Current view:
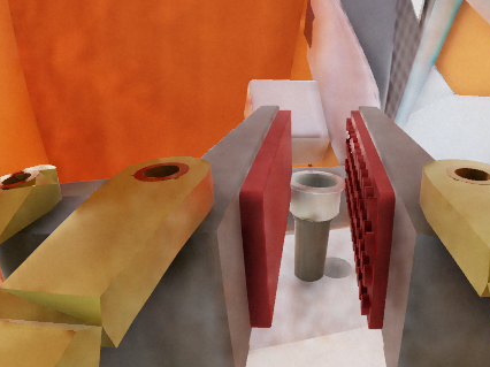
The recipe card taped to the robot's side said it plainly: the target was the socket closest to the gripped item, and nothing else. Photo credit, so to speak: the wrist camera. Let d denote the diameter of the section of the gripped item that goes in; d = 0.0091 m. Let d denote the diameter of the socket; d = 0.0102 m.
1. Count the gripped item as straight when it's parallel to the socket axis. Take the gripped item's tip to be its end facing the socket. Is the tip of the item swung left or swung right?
It's swung right.

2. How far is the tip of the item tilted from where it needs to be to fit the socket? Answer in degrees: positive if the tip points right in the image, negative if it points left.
+2°

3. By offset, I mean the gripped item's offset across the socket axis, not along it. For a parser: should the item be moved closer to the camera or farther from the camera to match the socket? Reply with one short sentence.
It should be moved farther from the camera.

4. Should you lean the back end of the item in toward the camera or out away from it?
toward

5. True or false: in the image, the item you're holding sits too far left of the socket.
True

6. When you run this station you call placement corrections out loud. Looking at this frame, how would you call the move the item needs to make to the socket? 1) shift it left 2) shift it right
2

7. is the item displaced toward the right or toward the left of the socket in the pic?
toward the left
